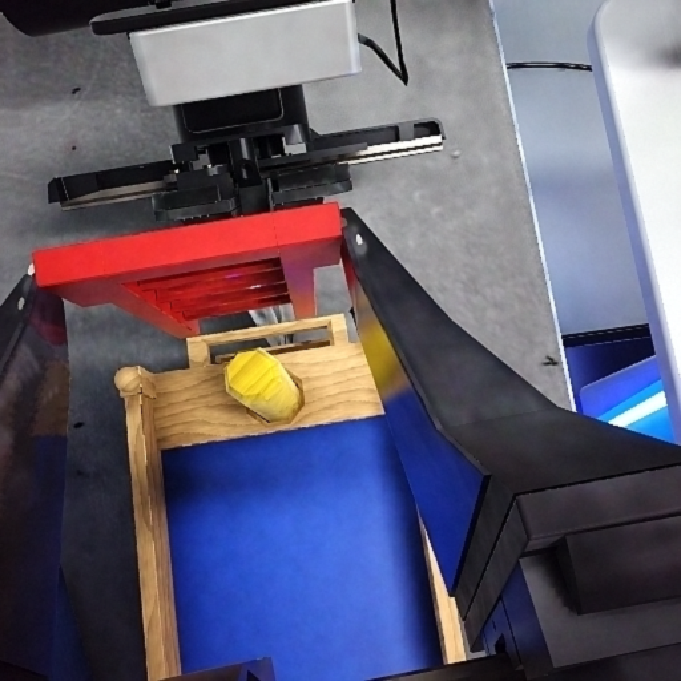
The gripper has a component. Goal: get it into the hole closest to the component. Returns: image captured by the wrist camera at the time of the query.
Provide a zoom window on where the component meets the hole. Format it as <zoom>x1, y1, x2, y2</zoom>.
<zoom>50, 10, 450, 410</zoom>
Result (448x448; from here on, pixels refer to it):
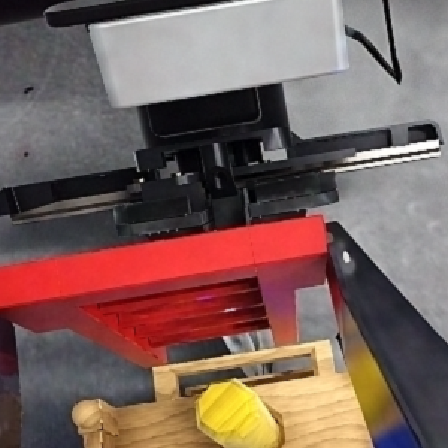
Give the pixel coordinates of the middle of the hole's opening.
[243, 373]
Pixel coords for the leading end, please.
[221, 346]
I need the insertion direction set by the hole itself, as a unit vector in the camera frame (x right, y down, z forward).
[0.03, 0.21, 0.98]
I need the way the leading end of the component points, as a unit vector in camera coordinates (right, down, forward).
[-0.03, 0.11, 0.99]
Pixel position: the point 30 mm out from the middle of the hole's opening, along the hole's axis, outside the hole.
[229, 352]
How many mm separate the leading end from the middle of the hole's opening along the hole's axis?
Unclear when looking along the axis: about 12 to 38 mm. A side view would help.
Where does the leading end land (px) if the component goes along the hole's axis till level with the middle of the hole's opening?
[236, 367]
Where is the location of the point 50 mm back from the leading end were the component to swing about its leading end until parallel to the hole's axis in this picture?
[185, 294]
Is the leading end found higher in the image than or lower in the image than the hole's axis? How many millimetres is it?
Higher, 1.9 mm
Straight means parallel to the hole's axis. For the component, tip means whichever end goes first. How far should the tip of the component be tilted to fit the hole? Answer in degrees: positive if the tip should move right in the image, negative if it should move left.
+4°
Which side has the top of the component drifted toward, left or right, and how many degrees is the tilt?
Right, 4°
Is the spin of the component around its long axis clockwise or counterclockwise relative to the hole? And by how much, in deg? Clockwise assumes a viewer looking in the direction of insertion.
Counterclockwise, 1 deg
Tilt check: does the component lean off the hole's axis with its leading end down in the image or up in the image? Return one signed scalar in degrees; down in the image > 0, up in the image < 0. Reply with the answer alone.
-6
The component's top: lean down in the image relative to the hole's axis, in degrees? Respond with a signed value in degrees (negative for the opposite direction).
6
